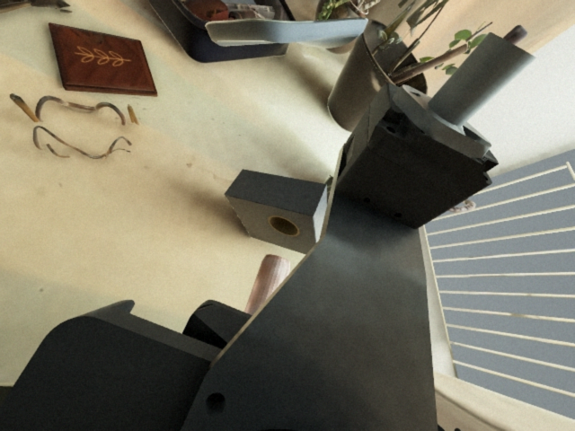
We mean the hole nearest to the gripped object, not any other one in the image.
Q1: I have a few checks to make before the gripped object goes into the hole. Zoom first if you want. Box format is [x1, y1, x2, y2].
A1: [230, 200, 350, 320]
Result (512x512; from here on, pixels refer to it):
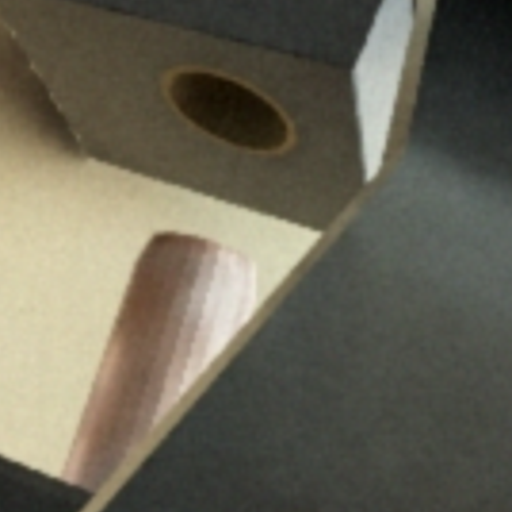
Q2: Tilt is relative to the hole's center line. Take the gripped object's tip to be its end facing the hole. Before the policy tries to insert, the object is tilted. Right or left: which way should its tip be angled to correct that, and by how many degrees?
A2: Right, 8 degrees
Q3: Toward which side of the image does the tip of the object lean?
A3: Left
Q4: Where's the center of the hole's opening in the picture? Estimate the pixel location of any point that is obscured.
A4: (227, 112)
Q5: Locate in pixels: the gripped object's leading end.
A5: (203, 253)
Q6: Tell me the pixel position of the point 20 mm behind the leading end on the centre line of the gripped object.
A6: (171, 360)
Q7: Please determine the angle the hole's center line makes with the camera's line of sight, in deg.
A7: 64
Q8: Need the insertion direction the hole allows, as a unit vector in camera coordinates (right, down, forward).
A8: [0.39, -0.78, 0.49]
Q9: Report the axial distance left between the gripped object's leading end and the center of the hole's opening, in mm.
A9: 28.7
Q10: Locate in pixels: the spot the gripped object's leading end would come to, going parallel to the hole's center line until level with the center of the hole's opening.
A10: (260, 127)
